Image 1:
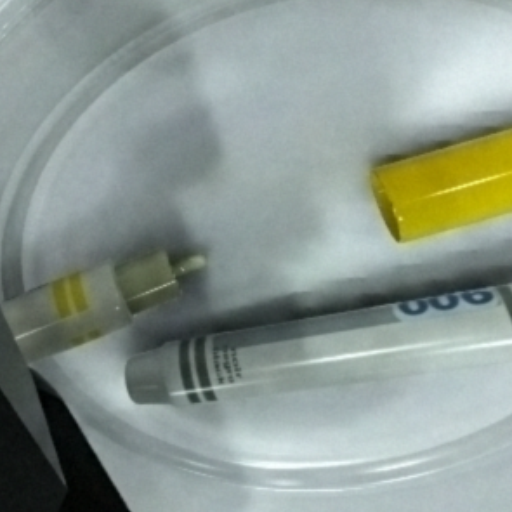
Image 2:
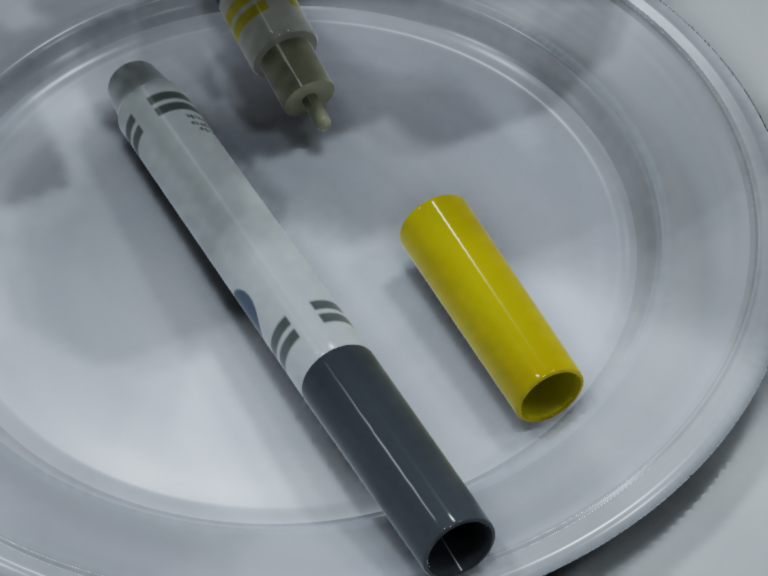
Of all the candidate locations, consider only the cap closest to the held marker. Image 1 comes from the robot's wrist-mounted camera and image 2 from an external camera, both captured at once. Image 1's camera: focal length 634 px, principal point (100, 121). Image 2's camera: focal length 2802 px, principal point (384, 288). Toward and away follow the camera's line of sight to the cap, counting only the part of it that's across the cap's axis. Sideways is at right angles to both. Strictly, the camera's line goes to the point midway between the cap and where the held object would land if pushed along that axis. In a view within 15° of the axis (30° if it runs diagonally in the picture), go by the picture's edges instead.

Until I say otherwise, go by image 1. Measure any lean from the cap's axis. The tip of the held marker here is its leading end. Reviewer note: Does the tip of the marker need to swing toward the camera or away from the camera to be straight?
The tip needs to swing 7° toward the camera.
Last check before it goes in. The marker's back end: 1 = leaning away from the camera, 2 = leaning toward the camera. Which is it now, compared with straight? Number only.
2
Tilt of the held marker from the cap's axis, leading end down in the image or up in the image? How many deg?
up, 5°
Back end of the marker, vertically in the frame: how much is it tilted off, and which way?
5°, down
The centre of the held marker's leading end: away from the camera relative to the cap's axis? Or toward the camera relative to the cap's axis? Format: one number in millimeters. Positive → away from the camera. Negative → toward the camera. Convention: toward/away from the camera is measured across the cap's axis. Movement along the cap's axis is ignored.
7.9
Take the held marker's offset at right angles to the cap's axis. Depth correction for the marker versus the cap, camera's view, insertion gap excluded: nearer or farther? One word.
nearer
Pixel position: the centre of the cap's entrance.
(385, 206)
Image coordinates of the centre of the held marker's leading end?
(207, 257)
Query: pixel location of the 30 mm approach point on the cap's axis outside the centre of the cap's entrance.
(229, 250)
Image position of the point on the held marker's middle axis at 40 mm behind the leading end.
(31, 326)
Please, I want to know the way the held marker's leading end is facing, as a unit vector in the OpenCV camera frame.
[0.92, -0.38, -0.05]
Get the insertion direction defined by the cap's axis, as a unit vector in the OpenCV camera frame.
[0.93, -0.32, -0.20]
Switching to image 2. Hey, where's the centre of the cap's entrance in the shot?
(433, 222)
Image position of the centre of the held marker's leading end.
(326, 128)
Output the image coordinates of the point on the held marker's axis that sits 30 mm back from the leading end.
(262, 14)
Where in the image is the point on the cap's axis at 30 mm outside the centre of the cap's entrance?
(362, 117)
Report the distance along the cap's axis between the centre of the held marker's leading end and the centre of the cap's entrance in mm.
35.4 mm
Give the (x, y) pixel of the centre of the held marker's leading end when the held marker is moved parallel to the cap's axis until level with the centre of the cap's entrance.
(408, 253)
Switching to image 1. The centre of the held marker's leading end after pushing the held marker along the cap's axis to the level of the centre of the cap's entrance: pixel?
(378, 208)
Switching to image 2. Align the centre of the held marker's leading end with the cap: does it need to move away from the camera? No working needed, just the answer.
no
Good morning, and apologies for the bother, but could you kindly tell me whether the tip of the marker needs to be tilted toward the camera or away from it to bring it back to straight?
Toward
